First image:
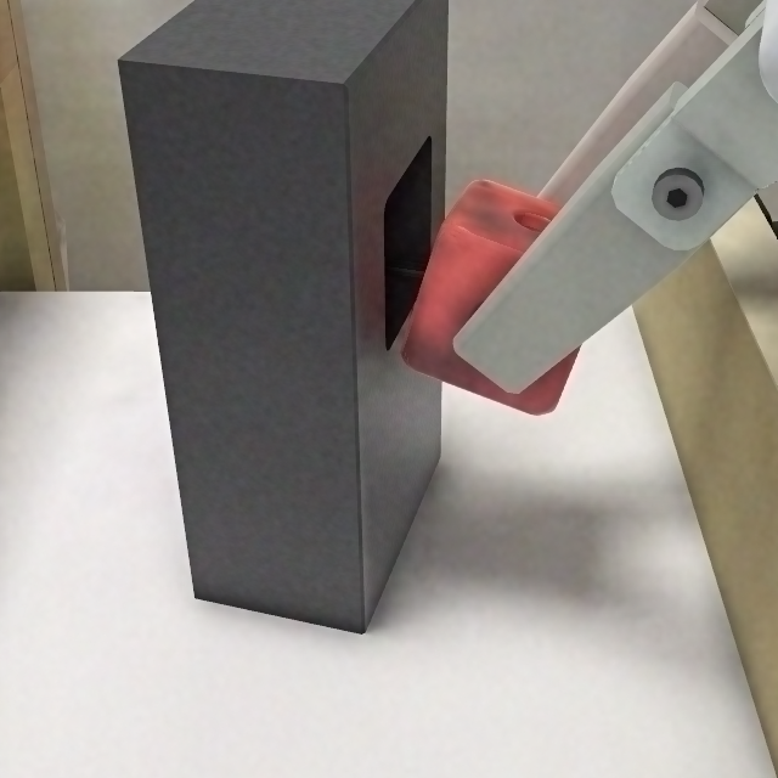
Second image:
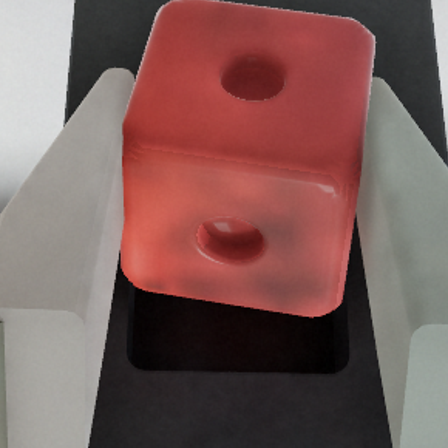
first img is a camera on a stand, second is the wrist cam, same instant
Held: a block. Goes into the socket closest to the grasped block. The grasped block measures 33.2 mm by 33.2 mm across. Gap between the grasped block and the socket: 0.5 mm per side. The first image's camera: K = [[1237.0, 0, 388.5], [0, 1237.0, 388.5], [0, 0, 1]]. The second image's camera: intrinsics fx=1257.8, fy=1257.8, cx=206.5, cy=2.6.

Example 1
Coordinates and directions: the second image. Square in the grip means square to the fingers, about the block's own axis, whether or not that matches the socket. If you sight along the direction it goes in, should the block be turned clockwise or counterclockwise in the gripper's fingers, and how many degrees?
Counterclockwise, 8 degrees
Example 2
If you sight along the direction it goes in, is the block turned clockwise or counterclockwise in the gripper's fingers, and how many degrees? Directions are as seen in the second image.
Clockwise, 8 degrees
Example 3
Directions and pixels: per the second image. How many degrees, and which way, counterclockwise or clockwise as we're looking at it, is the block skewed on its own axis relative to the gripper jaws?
8 degrees clockwise
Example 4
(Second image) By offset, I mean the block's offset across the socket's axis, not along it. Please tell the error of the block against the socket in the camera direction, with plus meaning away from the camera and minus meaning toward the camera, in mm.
+4.5 mm
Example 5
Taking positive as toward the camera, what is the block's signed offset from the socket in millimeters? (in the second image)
-4.5 mm
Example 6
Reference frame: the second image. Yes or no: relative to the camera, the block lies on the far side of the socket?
Yes
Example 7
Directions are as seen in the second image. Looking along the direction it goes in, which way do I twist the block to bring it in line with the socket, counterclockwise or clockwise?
Twist it 10° counterclockwise.
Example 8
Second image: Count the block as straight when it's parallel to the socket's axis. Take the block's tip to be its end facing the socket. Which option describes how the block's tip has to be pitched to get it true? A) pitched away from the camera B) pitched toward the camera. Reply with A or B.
A
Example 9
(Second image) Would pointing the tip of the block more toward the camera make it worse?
Yes
